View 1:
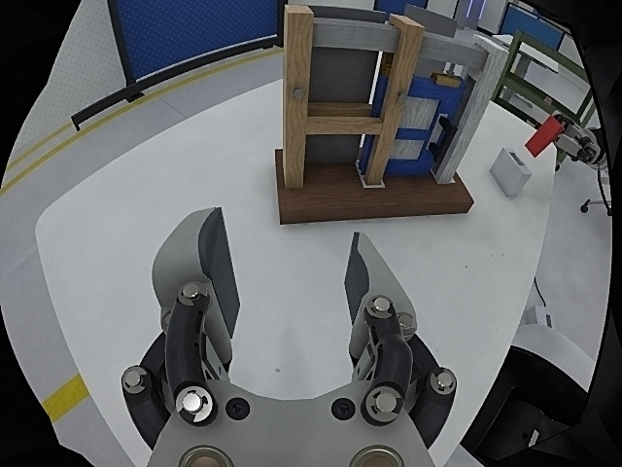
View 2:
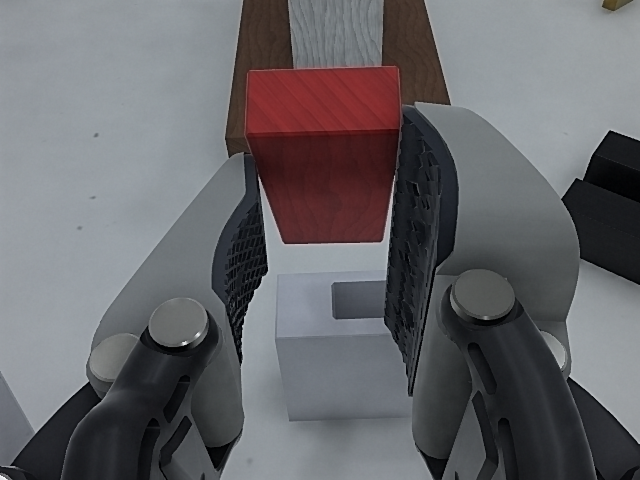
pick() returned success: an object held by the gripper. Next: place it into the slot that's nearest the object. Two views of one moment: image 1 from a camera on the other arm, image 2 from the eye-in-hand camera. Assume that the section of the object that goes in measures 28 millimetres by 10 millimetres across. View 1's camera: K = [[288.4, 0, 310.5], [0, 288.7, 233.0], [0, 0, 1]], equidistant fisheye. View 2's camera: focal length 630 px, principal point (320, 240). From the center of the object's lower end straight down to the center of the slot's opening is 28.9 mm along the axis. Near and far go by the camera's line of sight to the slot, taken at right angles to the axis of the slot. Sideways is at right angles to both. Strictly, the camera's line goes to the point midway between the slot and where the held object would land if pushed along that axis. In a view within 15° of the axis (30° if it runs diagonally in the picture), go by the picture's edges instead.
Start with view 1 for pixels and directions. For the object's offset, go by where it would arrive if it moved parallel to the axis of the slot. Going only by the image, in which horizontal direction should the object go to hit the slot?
Leftward

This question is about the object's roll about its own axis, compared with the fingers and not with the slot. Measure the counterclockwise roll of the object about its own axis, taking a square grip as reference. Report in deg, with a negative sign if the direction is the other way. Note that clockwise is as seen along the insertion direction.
0

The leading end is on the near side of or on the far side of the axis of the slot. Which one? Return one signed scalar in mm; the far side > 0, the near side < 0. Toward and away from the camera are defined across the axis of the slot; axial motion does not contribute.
-9

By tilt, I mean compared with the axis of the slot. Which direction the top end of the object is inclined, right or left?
It is inclined to the right.

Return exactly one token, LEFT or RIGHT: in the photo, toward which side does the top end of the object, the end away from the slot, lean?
RIGHT

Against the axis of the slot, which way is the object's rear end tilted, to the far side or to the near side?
far side

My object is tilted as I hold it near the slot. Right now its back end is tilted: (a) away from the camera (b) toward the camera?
a
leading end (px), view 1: (529, 151)
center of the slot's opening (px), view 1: (516, 158)
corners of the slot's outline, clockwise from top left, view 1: (508, 152), (514, 152), (524, 166), (519, 165)
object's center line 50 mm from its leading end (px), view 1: (550, 129)
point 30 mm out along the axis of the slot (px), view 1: (525, 144)
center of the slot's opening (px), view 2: (383, 298)
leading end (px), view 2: (332, 235)
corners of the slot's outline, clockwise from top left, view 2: (331, 282), (432, 278), (438, 315), (332, 319)
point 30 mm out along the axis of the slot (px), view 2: (386, 233)
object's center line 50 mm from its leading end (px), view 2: (326, 148)
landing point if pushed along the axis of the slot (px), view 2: (335, 297)
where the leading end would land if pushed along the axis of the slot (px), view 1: (520, 165)
